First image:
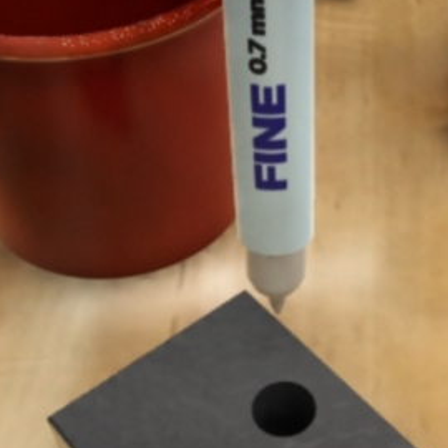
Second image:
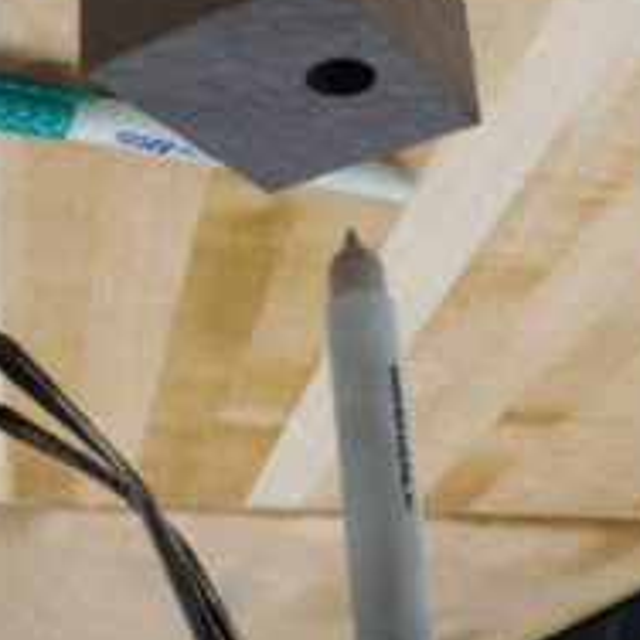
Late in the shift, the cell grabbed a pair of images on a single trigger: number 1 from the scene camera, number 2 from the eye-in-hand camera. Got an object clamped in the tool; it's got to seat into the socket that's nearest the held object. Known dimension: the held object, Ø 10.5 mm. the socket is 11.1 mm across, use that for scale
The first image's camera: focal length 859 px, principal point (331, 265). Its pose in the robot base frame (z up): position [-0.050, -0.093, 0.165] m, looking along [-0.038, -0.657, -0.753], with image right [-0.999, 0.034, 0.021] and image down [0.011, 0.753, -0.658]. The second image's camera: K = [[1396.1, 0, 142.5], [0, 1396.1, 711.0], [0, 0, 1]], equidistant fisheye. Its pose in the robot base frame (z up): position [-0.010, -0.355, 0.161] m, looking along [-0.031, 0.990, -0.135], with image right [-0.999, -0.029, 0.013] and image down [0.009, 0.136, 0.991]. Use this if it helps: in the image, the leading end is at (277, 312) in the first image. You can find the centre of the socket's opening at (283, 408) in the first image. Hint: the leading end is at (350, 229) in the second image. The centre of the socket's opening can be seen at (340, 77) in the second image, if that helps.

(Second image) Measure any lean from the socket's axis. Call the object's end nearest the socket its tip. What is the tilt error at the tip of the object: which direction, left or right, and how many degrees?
Left, 2°
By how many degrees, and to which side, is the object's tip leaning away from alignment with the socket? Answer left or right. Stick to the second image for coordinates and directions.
2 degrees, left
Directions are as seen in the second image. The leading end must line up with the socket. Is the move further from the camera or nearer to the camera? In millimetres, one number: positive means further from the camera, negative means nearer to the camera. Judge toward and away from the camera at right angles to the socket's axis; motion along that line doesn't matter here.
-0.2
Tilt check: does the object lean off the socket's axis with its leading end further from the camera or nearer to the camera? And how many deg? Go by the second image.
10° further
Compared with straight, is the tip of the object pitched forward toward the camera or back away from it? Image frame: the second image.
The tip is pitched back away from the camera.
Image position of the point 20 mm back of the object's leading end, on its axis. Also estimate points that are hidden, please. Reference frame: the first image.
(274, 200)
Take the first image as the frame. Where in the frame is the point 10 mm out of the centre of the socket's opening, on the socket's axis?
(282, 375)
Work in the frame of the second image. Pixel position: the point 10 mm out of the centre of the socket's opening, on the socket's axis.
(345, 131)
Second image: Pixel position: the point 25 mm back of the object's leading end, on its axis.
(367, 371)
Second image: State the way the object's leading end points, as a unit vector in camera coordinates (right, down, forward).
[-0.02, -0.95, 0.31]
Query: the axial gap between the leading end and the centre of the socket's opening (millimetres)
27.1
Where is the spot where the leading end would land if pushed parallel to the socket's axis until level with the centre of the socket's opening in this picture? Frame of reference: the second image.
(338, 78)
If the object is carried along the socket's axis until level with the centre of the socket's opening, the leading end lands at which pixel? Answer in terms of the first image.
(282, 409)
